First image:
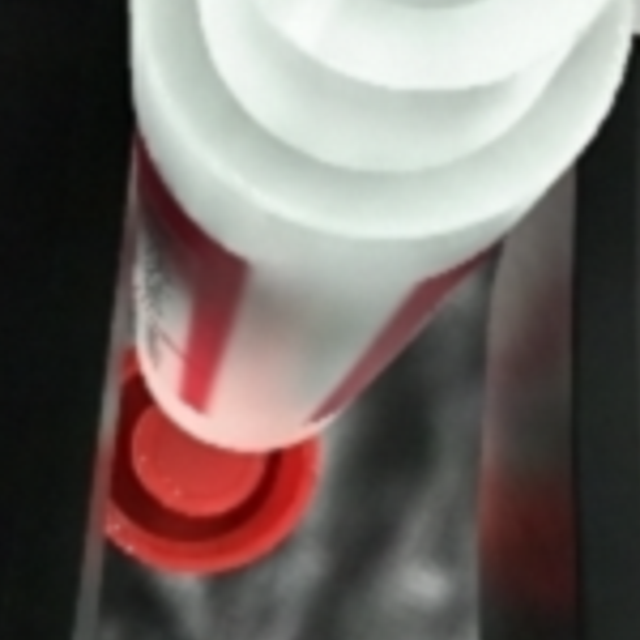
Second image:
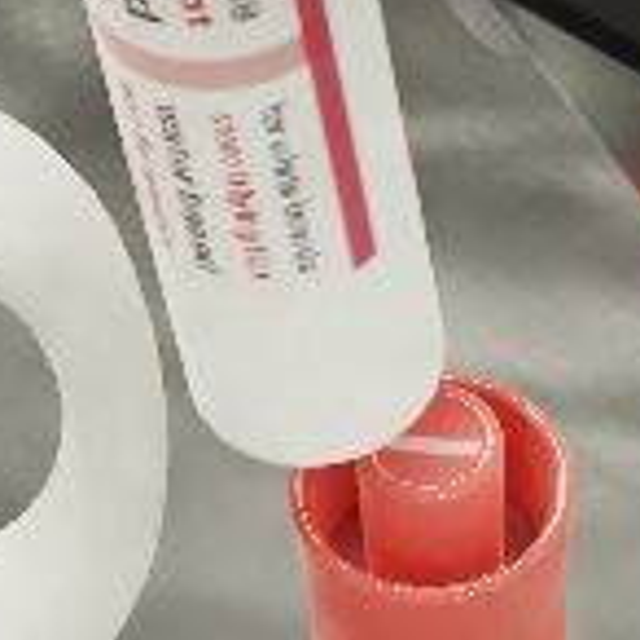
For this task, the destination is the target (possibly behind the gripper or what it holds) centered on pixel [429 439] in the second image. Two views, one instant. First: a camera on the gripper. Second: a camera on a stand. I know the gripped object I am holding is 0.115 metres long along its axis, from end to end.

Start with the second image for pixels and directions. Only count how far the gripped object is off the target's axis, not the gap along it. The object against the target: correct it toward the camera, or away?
toward the camera

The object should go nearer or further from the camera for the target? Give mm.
Nearer, 5.7 mm.

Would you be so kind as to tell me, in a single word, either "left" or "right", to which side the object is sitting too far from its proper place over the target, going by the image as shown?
left

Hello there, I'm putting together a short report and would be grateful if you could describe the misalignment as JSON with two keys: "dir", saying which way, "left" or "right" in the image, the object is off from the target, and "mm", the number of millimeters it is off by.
{"dir": "left", "mm": 6.9}

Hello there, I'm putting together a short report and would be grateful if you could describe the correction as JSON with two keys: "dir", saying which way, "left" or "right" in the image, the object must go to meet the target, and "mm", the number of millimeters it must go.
{"dir": "right", "mm": 6.9}

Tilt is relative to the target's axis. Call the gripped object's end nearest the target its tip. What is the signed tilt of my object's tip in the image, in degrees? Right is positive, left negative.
5°

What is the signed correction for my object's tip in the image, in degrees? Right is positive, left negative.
-5°
